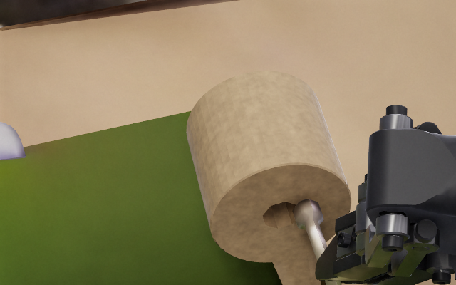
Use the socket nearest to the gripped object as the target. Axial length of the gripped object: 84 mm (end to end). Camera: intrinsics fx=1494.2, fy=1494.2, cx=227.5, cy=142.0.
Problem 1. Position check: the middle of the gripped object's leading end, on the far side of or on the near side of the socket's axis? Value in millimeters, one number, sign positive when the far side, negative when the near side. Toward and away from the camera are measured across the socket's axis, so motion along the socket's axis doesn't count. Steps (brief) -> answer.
Leading end at (305, 207), socket at (281, 215)
Gap along the axis ≈ 0.8 mm
Pushed straight in, it lands at (304, 205)
Its miss has a component of 2.0 px to the near side
Scale that way ≈ 1.7 px/mm
Offset = 2.0 / 1.7 = 1.2 mm
Answer: -1.2
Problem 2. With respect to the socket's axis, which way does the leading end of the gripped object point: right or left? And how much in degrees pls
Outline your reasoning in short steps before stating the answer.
Leading end at (305, 207)
20 mm back along its center line: (318, 243)
If it were straight, that would be at (317, 246)
The difference has a component of 1.8 px right
At about 2.68 px/mm, that's 1.8 / 2.68 = 0.7 mm
Its back end leans asin(0.7 / 20) = 2° that way, so its leading end points left
Answer: Left, 2°
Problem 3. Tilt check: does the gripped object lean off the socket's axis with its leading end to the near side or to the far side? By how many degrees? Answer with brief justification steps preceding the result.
If it were straight, the gripped object would be seen about 49° from end-on
It's seen about 46° from end-on
Its back end leans 49 - 46 = 3° to the near side, so its leading end points to the far side
Answer: Far side, 3°
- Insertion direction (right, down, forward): [-0.19, -0.70, 0.69]
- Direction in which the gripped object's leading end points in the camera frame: [-0.21, -0.64, 0.74]
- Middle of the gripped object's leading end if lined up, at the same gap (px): (281, 216)
